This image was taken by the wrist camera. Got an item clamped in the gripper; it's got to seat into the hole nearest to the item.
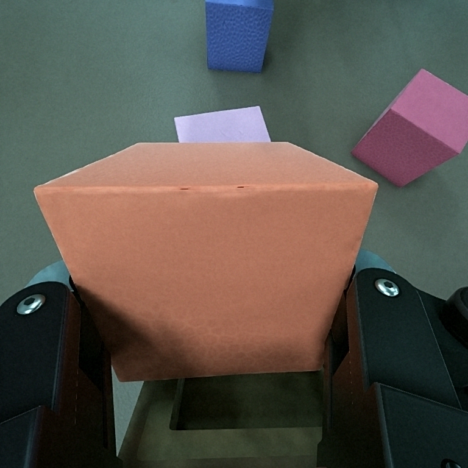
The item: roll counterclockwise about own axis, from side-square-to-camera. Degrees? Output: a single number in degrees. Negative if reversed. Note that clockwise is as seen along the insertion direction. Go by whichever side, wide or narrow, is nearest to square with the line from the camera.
-1
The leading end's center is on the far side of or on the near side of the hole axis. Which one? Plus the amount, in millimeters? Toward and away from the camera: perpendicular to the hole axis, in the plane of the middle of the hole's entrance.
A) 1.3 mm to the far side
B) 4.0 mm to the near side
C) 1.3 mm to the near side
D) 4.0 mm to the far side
A
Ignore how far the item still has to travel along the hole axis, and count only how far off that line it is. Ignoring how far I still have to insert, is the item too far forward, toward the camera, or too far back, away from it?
It's too far back.
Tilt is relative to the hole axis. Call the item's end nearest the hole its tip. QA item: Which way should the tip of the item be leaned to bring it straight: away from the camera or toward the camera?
The tip should be leaned 12° toward the camera.
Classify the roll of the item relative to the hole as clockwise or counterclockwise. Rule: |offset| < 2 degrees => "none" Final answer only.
none
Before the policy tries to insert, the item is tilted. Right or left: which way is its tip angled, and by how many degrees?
Right, 2 degrees
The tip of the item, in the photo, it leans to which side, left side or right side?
right
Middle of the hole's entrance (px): x=261, y=346
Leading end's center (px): x=221, y=303
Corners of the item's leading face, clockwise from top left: x=161, y=262, x=278, y=258, x=322, y=372, x=118, y=384
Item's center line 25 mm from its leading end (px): x=219, y=254
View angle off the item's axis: 44 degrees
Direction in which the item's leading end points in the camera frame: [0.00, 0.87, 0.49]
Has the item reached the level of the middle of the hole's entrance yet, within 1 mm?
No
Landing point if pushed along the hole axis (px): x=220, y=340
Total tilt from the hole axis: 12 degrees
